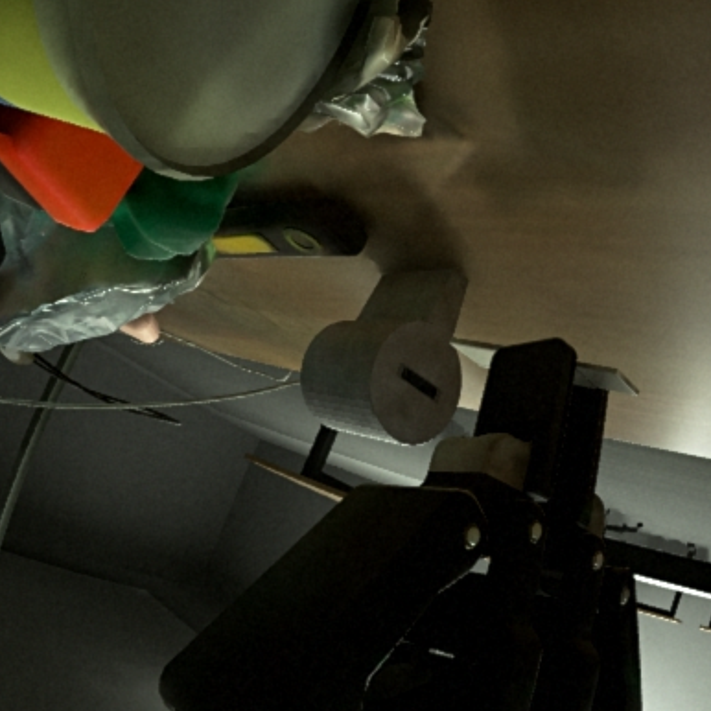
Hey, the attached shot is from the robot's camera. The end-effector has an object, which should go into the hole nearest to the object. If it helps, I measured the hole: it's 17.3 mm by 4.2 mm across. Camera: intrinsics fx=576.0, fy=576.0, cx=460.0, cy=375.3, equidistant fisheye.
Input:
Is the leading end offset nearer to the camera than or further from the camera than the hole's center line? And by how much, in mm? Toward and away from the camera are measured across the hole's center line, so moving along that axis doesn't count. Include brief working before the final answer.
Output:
Leading end at (466, 351), hole at (419, 383)
Gap along the axis ≈ 25.2 mm
Pushed straight in, it lands at (407, 349)
Its miss has a component of 14.6 px nearer to the camera
Scale that way ≈ 2.26 px/mm
Offset = 14.6 / 2.26 = 6.5 mm
=> 6.5 mm nearer

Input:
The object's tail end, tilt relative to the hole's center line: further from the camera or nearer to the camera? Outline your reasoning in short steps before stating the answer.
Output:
Leading end at (466, 351)
50 mm back along its center line: (608, 379)
If it were straight, that would be at (622, 360)
The difference has a component of 10.2 px nearer to the camera
At about 1.94 px/mm, that's 10.2 / 1.94 = 5.3 mm
Its tail end leans asin(5.3 / 50) = 6° that way, so its leading end points further from the camera
=> Nearer

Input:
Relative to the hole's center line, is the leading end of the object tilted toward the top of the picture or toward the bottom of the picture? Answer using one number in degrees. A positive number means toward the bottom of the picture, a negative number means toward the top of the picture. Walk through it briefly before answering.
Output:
Leading end at (466, 351)
50 mm back along its center line: (608, 379)
If it were straight, that would be at (622, 360)
The difference has a component of 20.8 px toward the bottom of the picture
At about 4.29 px/mm, that's 20.8 / 4.29 = 4.8 mm
Its tail end leans asin(4.8 / 50) = 6° that way, so its leading end points toward the top of the picture
=> -6
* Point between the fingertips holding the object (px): (553, 365)
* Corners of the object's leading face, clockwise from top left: (450, 336), (483, 360), (480, 367), (447, 342)
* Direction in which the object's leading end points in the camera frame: [-0.65, -0.16, 0.75]
